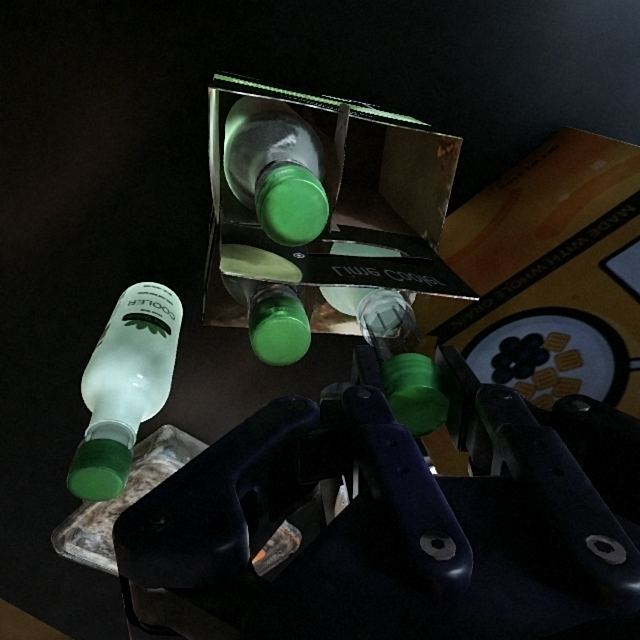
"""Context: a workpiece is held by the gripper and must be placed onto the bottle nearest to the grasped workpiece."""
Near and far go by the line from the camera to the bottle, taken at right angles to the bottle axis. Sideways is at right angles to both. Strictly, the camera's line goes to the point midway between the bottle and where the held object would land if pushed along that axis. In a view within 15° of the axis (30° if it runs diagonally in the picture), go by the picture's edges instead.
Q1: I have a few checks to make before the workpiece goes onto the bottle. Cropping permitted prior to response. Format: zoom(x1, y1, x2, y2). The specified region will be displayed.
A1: zoom(290, 230, 500, 440)
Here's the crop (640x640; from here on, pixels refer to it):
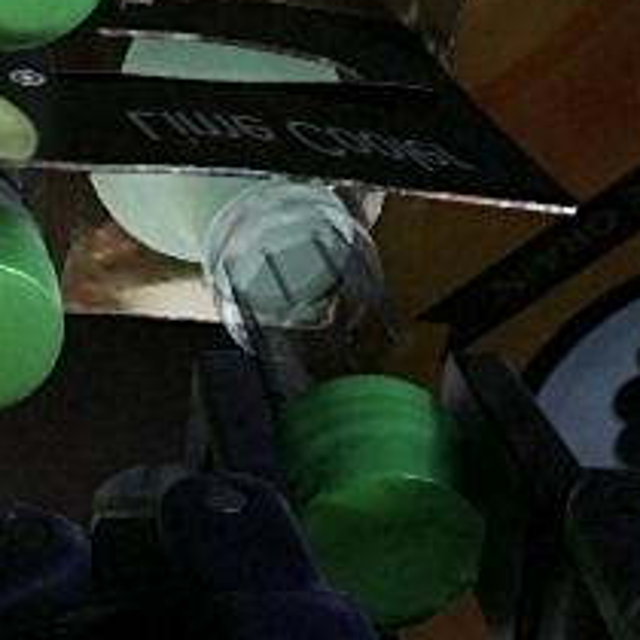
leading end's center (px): (352,455)
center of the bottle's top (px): (331,344)
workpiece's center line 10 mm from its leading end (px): (367,513)
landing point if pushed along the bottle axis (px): (282,318)
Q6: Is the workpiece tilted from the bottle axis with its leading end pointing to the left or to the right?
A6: right
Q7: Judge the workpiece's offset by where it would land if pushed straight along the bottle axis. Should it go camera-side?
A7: No.
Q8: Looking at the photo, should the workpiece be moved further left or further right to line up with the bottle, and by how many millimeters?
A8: Further right, 4 mm
